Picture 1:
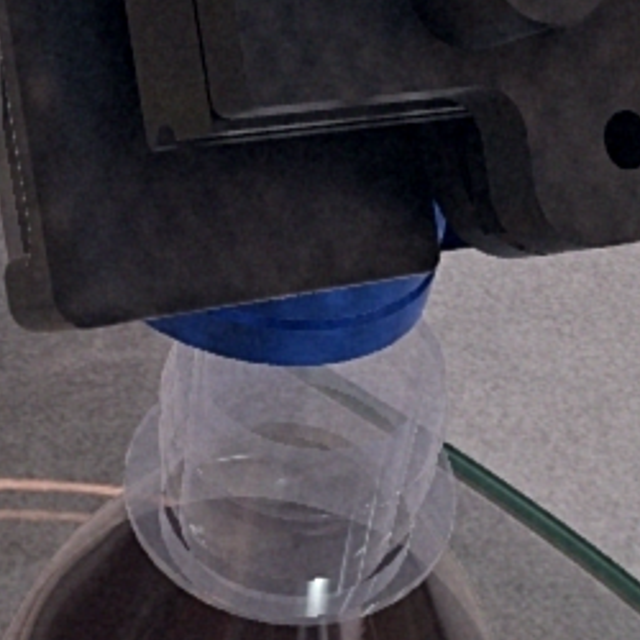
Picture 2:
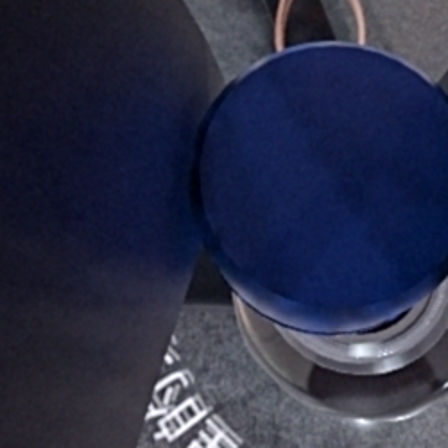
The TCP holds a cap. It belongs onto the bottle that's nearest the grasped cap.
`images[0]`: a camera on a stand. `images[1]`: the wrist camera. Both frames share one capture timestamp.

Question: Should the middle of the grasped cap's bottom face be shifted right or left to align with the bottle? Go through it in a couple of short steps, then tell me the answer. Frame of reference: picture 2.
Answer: Bottom at [326, 209], bottle at [355, 262]
Gap along the axis ≈ 8.8 mm
Pushed straight on, it lands at [331, 217]
Its miss has a component of 22.9 px left
Scale that way ≈ 7.22 px/mm
Offset = 22.9 / 7.22 = 3.2 mm
So: Right

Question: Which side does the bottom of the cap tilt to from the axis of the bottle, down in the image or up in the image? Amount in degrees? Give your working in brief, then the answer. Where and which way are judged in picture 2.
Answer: Bottom at [326, 209]
10 mm back along its center line: [330, 191]
If it were straight, that would be at [319, 198]
The difference has a component of 7.1 px up in the image
At about 8.81 px/mm, that's 7.1 / 8.81 = 0.8 mm
Its upper end leans asin(0.8 / 10) = 5° that way, so its bottom points down in the image
So: 5° down

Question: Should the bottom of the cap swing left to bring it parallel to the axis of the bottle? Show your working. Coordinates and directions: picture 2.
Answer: Bottom at [326, 209]
10 mm back along its center line: [330, 191]
If it were straight, that would be at [319, 198]
The difference has a component of 10.8 px right
At about 8.87 px/mm, that's 10.8 / 8.87 = 1.2 mm
Its upper end leans asin(1.2 / 10) = 7° that way, so its bottom points left
So: No

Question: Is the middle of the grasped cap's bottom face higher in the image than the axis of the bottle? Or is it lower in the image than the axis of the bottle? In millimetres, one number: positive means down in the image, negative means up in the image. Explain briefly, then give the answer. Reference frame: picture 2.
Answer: Bottom at [326, 209], bottle at [355, 262]
Gap along the axis ≈ 8.8 mm
Pushed straight on, it lands at [331, 217]
Its miss has a component of 44.7 px up in the image
Scale that way ≈ 7.26 px/mm
Offset = 44.7 / 7.26 = 6.2 mm
So: -6.2

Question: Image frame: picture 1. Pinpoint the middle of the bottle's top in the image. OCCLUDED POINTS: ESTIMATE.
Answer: [312, 360]

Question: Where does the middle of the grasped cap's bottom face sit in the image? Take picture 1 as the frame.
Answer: [260, 255]

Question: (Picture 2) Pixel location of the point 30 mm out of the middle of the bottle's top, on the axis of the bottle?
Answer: [344, 245]

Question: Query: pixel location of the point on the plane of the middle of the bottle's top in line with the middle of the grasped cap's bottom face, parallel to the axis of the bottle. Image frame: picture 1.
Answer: [251, 324]
